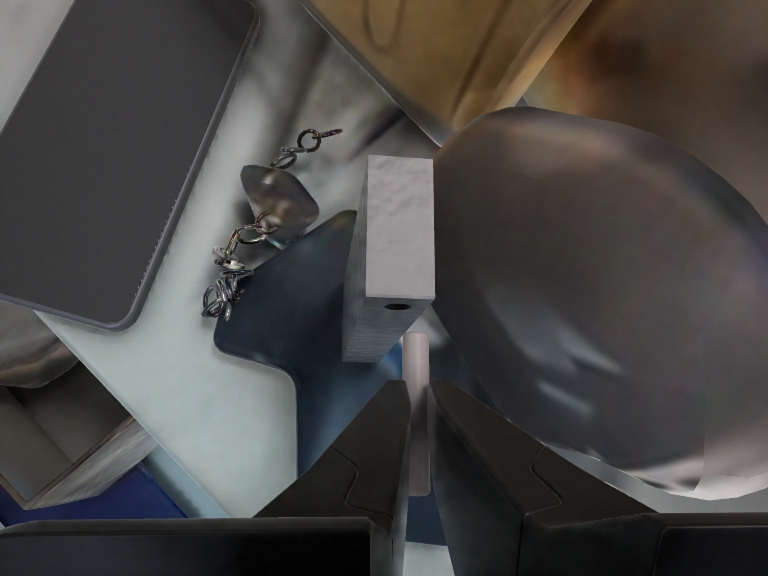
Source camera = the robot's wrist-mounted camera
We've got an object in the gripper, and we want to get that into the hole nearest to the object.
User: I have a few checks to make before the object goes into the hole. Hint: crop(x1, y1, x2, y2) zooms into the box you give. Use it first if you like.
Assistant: crop(260, 230, 530, 500)
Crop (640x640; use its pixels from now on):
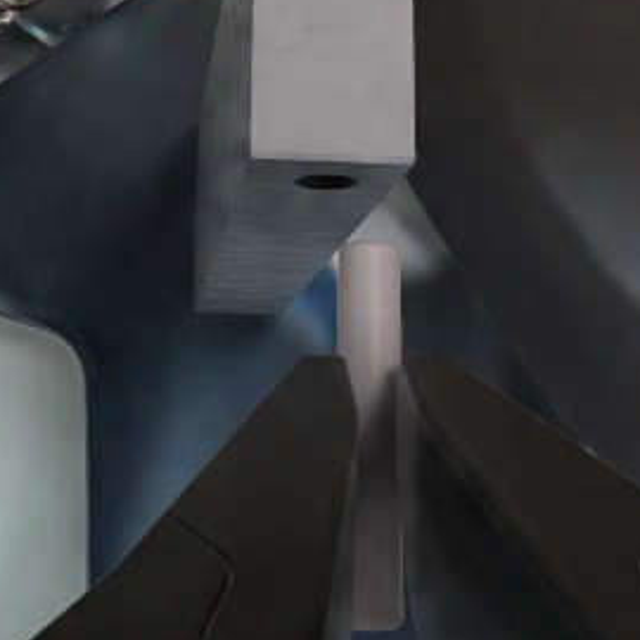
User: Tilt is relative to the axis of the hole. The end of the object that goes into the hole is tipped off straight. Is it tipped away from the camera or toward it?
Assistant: toward
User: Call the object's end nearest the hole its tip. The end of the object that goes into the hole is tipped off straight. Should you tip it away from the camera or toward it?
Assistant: away
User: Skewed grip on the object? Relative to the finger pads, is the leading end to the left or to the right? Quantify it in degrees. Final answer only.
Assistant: Right, 1 degree
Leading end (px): (369, 242)
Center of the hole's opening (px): (326, 182)
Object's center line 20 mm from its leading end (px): (369, 471)
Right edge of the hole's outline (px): (360, 182)
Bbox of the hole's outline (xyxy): [293, 174, 360, 190]
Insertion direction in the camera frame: [0.01, -0.96, 0.27]
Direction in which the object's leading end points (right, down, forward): [0.01, -0.98, 0.19]
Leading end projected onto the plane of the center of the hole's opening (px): (368, 176)
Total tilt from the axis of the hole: 4 degrees
